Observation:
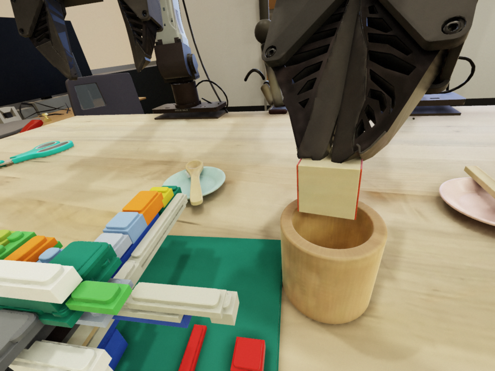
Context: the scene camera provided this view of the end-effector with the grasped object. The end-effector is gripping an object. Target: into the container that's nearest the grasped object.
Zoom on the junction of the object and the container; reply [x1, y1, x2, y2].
[250, 110, 410, 270]
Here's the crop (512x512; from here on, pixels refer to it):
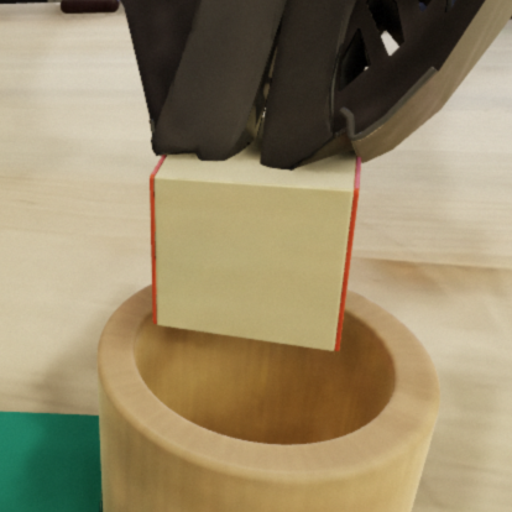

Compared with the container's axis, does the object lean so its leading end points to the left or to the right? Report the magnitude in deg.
Right, 1.8 degrees

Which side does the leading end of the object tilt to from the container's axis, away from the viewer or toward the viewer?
Toward

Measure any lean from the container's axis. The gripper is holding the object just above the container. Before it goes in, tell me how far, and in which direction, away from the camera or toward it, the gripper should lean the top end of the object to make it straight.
2.0 degrees, toward the camera

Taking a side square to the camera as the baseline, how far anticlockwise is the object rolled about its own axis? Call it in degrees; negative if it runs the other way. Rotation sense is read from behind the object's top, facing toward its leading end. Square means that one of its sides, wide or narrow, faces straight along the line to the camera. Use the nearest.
-5.9

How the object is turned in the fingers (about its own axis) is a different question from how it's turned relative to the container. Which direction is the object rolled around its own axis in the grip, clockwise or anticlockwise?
Anticlockwise

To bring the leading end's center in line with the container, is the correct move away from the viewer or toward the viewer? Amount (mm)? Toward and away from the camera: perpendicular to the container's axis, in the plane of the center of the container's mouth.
Toward, 6.3 mm
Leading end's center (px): (252, 292)
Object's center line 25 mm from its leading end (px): (259, 168)
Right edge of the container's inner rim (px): (394, 369)
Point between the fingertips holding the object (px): (248, 154)
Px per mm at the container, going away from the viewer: 3.5
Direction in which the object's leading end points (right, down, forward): [0.12, 0.87, 0.47]

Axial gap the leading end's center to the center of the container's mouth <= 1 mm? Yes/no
No
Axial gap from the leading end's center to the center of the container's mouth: 8.3 mm
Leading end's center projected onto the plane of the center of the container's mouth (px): (249, 328)
